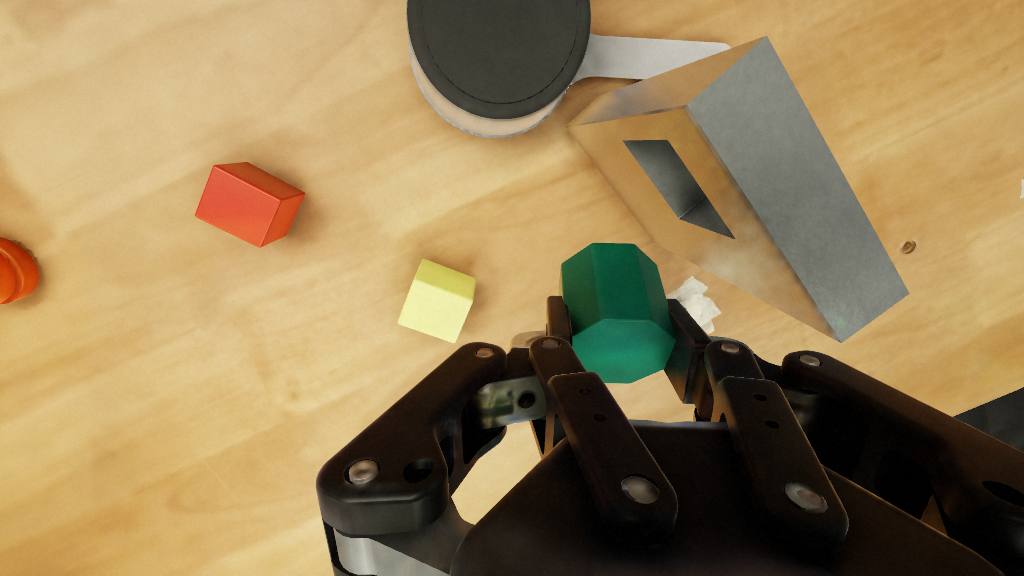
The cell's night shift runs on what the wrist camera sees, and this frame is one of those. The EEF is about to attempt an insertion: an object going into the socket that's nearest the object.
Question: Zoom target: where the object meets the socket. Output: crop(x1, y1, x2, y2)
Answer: crop(550, 50, 990, 490)
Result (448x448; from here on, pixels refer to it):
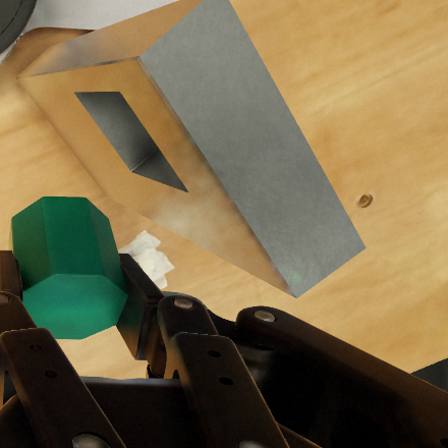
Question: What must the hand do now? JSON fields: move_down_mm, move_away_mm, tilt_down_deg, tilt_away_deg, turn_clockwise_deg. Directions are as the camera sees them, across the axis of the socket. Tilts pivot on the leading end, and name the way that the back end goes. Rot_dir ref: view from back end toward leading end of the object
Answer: {"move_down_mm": -24.0, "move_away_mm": 4.2, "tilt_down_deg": 8, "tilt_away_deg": -24, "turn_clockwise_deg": -16}
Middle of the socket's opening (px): [126, 138]
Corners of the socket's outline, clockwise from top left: [73, 92], [119, 91], [189, 193], [131, 172]
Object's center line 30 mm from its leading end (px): [39, 281]
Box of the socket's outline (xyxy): [73, 91, 189, 193]
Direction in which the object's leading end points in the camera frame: [0.69, -0.48, -0.54]
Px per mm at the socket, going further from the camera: 0.8
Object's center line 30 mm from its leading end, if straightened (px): [39, 298]
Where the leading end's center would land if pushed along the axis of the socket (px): [177, 187]
